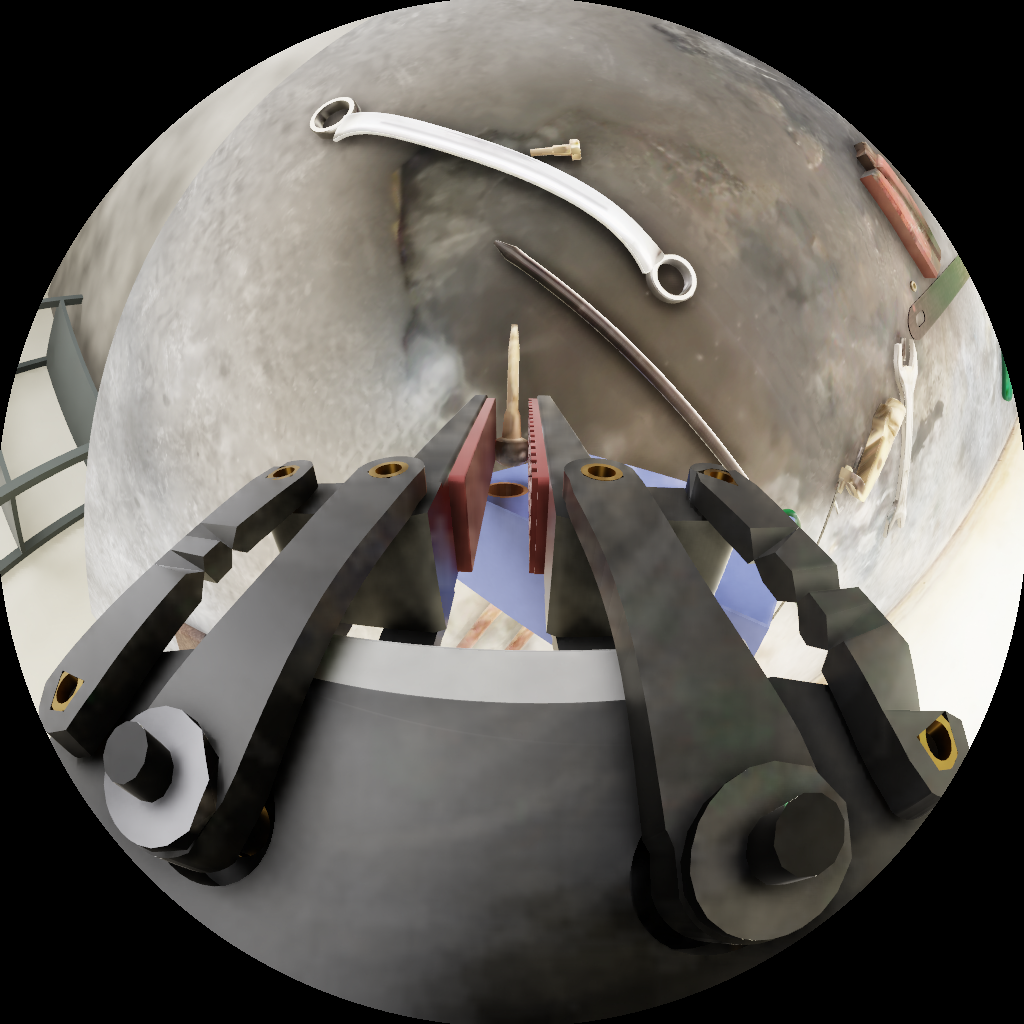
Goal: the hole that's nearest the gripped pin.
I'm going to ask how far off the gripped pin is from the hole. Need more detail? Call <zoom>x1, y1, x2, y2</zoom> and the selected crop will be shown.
<zoom>430, 310, 660, 540</zoom>
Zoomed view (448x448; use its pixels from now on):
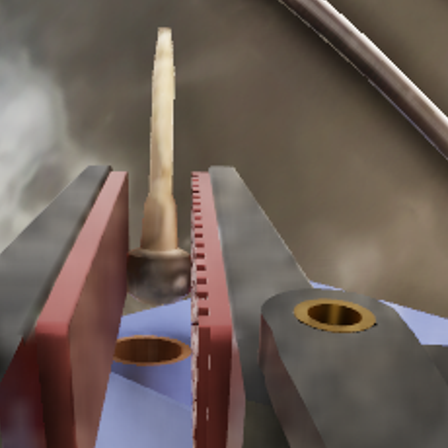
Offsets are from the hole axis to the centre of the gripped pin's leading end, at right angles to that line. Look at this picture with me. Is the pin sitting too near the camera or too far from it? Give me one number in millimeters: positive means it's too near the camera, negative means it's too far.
-2.7 mm
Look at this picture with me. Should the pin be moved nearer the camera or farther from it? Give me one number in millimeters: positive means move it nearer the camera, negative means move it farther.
+2.7 mm
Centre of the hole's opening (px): (146, 349)
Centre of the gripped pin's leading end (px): (157, 301)
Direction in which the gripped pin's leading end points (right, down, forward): [-0.03, 0.92, 0.40]
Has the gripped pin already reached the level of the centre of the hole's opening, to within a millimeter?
No
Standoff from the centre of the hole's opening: 8.6 mm
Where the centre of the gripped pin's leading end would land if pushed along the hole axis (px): (157, 344)
